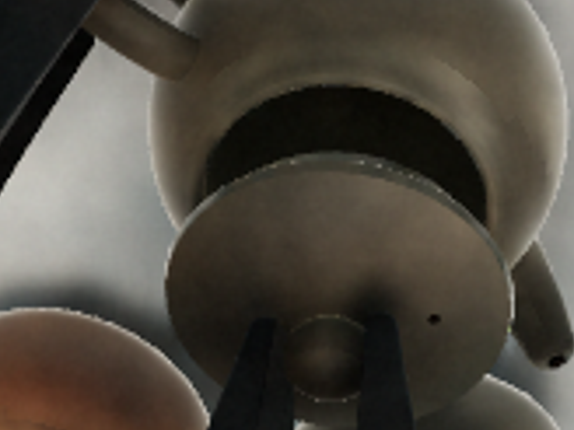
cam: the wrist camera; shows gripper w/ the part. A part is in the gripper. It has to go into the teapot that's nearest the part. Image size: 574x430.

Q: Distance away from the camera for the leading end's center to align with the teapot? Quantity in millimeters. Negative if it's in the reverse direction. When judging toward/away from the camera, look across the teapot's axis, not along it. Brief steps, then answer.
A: Leading end at [342, 268], teapot at [343, 213]
Gap along the axis ≈ 8.9 mm
Pushed straight in, it lands at [347, 233]
Its miss has a component of 19.6 px further from the camera
Scale that way ≈ 5.01 px/mm
Offset = 19.6 / 5.01 = 3.9 mm
So: -3.9
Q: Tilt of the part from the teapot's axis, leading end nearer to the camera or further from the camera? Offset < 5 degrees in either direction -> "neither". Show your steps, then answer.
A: Leading end at [342, 268]
20 mm back along its center line: [329, 362]
If it were straight, that would be at [329, 359]
The difference has a component of 2.7 px further from the camera
At about 5.11 px/mm, that's 2.7 / 5.11 = 0.5 mm
Its back end leans asin(0.5 / 20) = 1° that way, so its leading end points nearer to the camera
So: neither
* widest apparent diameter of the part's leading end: 281 px
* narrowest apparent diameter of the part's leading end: 214 px
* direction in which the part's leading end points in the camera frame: [0.04, -0.68, 0.73]
